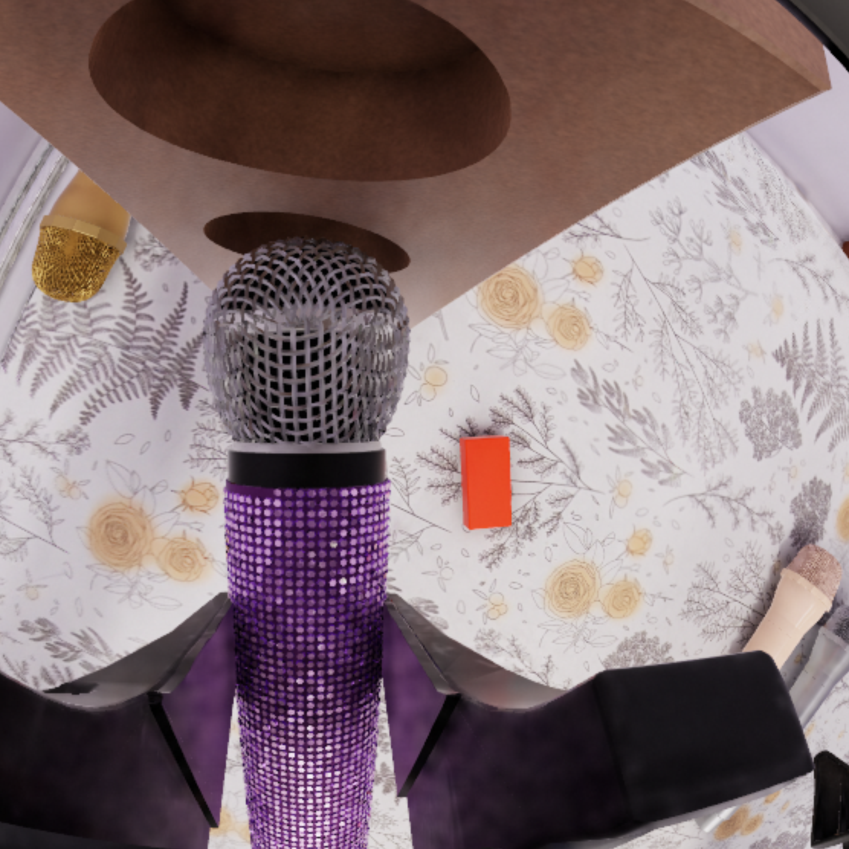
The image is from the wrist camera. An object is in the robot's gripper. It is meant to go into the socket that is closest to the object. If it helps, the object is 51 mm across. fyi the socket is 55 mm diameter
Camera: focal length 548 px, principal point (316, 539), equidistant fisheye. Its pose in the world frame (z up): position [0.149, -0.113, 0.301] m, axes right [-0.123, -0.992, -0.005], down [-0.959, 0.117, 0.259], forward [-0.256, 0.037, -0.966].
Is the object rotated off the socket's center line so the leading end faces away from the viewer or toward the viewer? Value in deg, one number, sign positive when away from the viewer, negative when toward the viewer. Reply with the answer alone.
2

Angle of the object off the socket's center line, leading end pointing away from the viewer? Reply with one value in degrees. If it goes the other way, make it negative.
2

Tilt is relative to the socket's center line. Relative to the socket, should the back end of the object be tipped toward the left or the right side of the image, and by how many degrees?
Toward the left side, 9 degrees

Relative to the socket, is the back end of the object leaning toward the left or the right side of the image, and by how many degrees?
Toward the right side, 9 degrees

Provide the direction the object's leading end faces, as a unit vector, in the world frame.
[0.99, -0.12, -0.03]

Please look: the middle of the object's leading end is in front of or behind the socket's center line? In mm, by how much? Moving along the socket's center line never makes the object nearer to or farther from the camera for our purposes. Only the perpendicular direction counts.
In front, 7.8 mm

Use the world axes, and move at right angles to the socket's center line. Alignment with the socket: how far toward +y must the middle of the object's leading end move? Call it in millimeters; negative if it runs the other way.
0.3

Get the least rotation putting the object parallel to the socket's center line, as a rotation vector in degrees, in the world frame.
[0, -2, -9]

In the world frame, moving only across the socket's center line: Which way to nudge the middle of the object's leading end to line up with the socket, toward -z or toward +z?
-z

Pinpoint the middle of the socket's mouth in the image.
(306, 246)

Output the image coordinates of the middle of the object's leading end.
(306, 241)

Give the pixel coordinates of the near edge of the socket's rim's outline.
(312, 215)

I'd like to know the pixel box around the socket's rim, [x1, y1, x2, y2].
[203, 211, 409, 274]

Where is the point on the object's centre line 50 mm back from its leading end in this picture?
(306, 436)

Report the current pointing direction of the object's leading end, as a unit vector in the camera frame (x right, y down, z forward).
[0.00, -0.97, -0.23]

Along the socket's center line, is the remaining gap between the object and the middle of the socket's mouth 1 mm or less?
Yes

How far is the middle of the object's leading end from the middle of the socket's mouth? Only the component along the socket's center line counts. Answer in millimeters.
0.7 mm

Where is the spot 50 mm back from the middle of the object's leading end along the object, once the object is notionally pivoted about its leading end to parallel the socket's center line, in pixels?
(274, 433)

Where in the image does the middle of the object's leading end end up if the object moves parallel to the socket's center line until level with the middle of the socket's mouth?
(307, 238)
